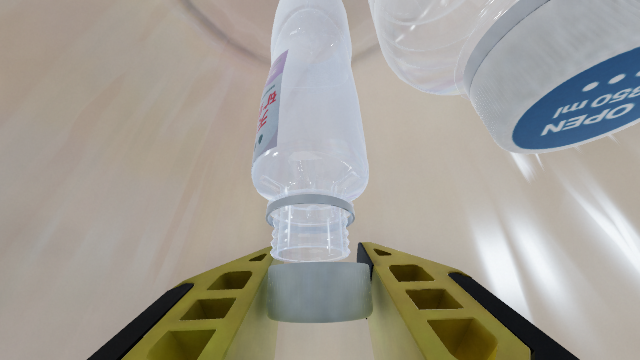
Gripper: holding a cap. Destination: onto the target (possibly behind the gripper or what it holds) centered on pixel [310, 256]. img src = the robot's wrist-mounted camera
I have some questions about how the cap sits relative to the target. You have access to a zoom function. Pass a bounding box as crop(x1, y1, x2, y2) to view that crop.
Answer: crop(220, 170, 380, 330)
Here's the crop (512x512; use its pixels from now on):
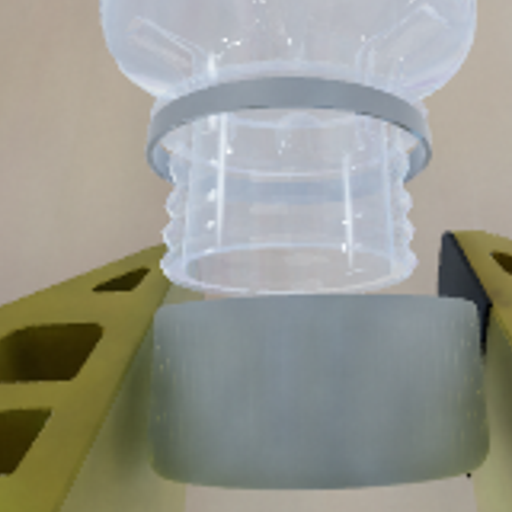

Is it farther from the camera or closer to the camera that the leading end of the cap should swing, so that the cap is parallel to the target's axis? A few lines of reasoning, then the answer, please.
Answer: If it were straight, the cap would be seen about 81° from end-on
It's seen about 86° from end-on
Its back end leans 86 - 81 = 5° farther from the camera, so its leading end points closer to the camera
Answer: farther

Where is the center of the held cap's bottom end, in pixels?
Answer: (316, 309)

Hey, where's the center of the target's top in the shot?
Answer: (289, 276)

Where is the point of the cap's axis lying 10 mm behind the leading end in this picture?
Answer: (318, 413)

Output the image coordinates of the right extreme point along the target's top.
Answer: (416, 274)

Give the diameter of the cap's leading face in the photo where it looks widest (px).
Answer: 320 px

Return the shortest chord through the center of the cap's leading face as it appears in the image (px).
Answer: 27 px

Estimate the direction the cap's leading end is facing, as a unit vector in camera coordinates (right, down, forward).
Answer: [-0.02, -0.89, 0.45]

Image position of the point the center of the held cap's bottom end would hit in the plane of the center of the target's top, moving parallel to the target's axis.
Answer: (315, 276)

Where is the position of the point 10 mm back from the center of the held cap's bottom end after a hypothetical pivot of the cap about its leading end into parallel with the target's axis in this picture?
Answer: (317, 413)

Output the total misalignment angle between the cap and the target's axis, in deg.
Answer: 4°

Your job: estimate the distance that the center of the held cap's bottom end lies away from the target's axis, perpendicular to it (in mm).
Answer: 3.1 mm
